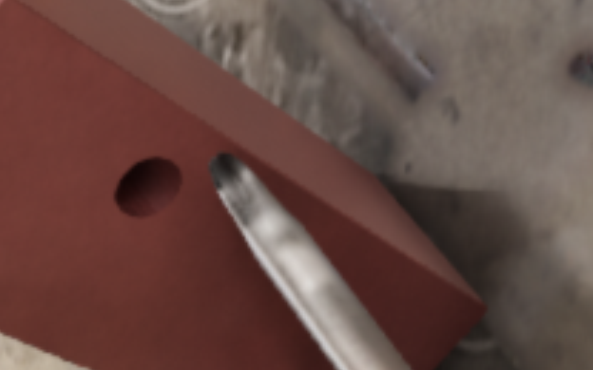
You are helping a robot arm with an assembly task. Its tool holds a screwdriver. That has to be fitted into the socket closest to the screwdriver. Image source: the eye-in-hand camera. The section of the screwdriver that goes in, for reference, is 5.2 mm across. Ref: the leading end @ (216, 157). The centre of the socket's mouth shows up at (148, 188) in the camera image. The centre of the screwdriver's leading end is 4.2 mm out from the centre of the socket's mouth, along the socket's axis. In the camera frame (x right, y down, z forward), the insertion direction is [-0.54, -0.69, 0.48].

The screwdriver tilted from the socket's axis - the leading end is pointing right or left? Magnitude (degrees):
right, 1.7°
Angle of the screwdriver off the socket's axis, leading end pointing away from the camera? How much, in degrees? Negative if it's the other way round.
-0.6
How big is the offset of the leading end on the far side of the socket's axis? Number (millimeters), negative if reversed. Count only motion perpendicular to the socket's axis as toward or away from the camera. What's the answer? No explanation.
-2
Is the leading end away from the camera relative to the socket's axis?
no
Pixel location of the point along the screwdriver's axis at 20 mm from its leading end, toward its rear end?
(314, 291)
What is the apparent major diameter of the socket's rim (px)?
72 px
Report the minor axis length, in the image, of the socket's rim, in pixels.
53 px
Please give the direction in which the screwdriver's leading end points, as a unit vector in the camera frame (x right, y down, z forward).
[-0.52, -0.72, 0.47]
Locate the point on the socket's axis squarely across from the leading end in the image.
(167, 213)
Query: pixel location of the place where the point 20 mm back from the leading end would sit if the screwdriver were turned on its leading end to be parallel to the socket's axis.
(319, 286)
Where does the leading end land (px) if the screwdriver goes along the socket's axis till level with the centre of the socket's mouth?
(196, 132)
